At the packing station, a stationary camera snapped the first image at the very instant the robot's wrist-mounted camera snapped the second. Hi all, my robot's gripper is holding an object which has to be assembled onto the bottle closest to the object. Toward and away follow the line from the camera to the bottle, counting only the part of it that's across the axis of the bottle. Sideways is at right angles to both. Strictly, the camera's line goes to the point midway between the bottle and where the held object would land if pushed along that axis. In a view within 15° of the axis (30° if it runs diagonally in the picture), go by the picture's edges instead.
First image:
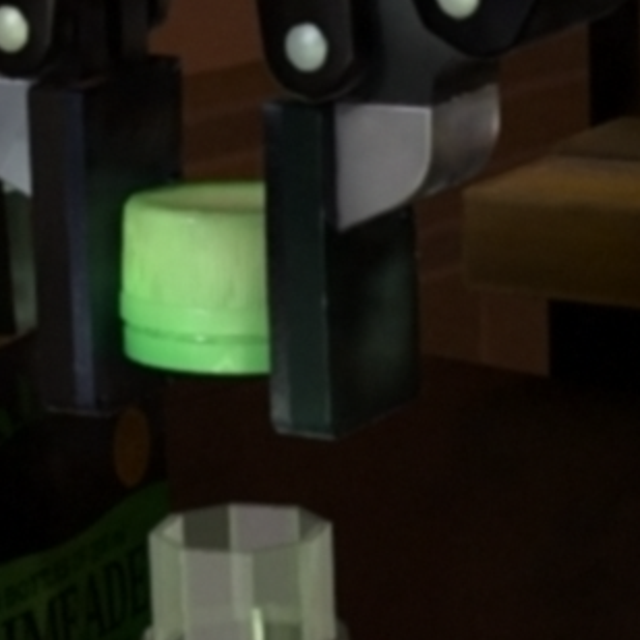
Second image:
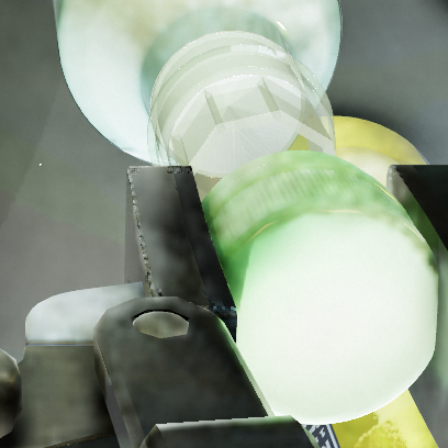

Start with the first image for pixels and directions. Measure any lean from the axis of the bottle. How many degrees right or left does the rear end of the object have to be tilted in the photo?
3° left.
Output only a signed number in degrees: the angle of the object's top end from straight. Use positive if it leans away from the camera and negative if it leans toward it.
3
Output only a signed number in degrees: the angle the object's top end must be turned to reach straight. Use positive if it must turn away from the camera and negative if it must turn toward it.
-3
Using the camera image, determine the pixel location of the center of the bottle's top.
(240, 528)
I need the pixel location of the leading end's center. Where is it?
(234, 352)
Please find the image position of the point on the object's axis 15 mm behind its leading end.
(236, 221)
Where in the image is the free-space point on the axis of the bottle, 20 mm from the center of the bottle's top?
(233, 359)
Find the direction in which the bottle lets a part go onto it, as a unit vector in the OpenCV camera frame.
[0.06, 0.95, 0.29]
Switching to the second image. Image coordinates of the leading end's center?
(292, 255)
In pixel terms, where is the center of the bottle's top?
(262, 187)
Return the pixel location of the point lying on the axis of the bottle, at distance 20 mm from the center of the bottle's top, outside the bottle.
(290, 254)
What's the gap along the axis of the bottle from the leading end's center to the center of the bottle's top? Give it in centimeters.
2.07 cm
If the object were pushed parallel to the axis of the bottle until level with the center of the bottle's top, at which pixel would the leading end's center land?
(263, 185)
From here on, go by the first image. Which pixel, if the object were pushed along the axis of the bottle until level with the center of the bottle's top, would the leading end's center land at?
(241, 527)
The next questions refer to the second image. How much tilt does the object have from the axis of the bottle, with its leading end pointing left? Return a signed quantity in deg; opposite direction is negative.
2
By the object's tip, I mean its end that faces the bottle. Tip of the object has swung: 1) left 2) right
1
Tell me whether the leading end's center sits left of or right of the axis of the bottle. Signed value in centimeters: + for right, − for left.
0.02
